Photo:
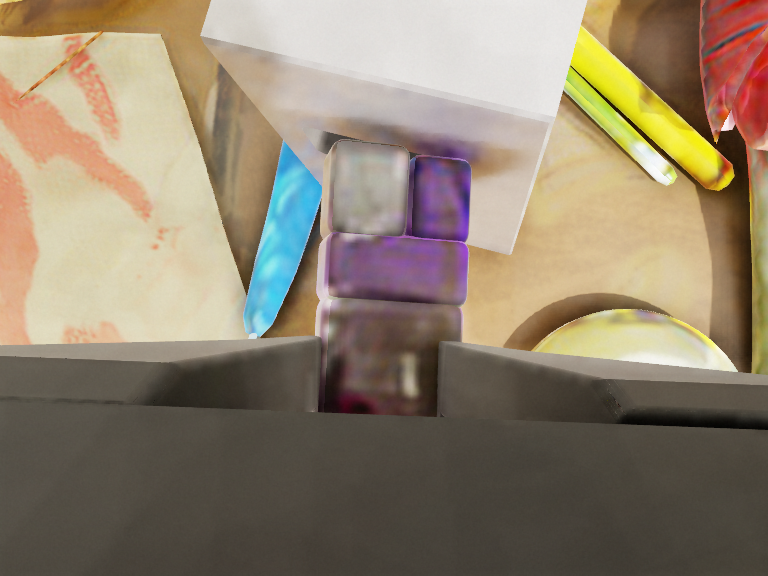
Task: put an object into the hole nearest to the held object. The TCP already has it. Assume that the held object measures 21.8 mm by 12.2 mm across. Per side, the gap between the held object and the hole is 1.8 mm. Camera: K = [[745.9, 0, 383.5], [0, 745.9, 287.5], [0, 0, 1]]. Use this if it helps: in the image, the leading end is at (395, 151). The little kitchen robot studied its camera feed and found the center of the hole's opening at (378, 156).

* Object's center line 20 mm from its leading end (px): (389, 280)
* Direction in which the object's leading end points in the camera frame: [0.05, -1.00, 0.06]
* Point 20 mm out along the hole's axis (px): (346, 268)
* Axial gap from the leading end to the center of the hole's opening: 1.5 mm
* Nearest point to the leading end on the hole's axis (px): (376, 165)
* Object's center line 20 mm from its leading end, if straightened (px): (360, 275)
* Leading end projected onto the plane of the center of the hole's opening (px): (398, 142)
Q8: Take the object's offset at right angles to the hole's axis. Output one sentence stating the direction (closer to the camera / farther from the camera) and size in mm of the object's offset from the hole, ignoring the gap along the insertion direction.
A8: The object is 12.4 mm closer to the camera.
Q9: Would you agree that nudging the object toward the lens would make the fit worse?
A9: Yes
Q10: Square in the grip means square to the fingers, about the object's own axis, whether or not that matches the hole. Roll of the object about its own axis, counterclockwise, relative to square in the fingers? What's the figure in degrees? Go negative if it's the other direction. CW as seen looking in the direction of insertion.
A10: -11
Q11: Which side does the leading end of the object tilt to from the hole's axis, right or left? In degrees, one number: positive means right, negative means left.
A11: -13
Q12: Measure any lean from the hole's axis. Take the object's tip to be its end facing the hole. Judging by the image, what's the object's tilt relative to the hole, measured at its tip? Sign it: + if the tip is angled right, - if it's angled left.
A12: -13°
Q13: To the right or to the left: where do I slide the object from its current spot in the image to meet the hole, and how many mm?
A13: To the left, 2.4 mm
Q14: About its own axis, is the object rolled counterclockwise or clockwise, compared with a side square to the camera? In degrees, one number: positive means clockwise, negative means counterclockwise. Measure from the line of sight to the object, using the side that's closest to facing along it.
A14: 12
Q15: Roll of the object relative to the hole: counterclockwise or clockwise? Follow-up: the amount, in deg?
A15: 19° clockwise
